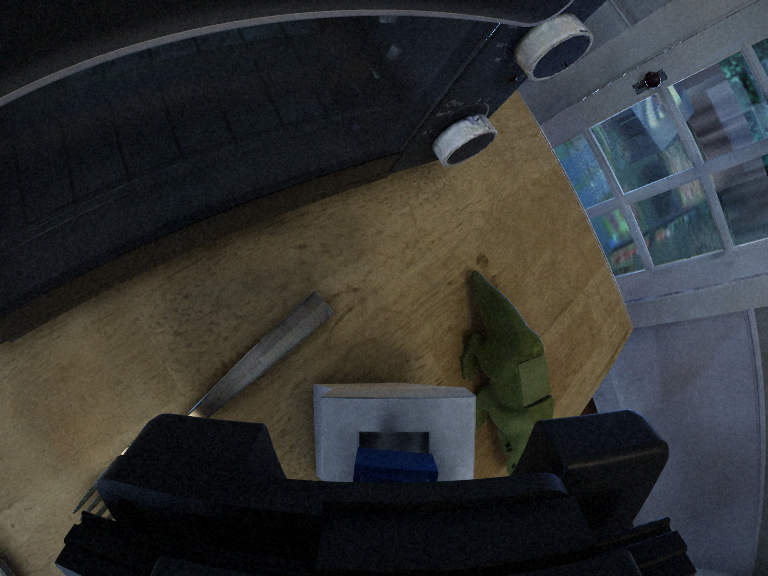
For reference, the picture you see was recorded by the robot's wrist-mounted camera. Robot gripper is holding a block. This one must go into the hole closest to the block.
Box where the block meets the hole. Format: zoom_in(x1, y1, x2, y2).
zoom_in(310, 420, 460, 570)
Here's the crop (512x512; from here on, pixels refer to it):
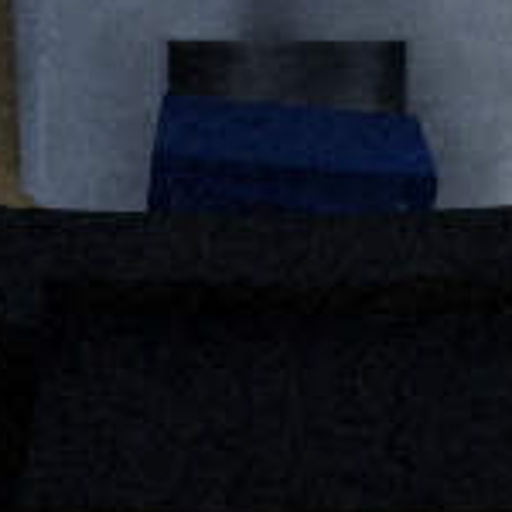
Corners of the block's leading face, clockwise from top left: (163, 90), (419, 114), (384, 328), (140, 307)
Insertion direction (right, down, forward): [0.05, 0.14, 0.99]
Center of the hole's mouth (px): (284, 158)
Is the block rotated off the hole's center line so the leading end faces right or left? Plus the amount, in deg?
3.6° left
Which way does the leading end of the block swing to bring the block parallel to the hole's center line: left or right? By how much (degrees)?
3.6° right
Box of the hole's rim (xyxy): [158, 39, 410, 268]
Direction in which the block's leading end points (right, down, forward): [0.00, 0.05, 1.00]
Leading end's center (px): (277, 216)
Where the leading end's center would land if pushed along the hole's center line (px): (279, 196)
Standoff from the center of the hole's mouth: 0.75 cm
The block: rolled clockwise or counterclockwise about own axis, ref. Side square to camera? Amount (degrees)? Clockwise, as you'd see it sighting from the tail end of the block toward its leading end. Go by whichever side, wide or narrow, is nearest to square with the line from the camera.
8.8° clockwise
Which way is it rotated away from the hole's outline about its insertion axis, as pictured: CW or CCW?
CW
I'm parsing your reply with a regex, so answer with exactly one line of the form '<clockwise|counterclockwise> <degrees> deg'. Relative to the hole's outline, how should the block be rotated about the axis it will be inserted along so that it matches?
counterclockwise 6.8 deg
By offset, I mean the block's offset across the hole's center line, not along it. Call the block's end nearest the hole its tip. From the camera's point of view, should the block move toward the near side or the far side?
Toward the near side.
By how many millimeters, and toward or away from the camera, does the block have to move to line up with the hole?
5.6 mm toward the camera.
